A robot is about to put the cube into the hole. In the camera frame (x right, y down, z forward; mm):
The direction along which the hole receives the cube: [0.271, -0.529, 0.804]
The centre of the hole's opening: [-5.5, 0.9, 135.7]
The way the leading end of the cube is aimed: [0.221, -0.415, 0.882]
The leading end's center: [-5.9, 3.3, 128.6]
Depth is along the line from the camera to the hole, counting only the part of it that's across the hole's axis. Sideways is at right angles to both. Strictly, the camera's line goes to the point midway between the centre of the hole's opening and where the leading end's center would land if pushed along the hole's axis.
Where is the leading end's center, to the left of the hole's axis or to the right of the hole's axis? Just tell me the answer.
right
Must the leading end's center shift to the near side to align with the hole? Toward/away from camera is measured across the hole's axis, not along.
no
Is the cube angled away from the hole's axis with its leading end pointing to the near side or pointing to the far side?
far side
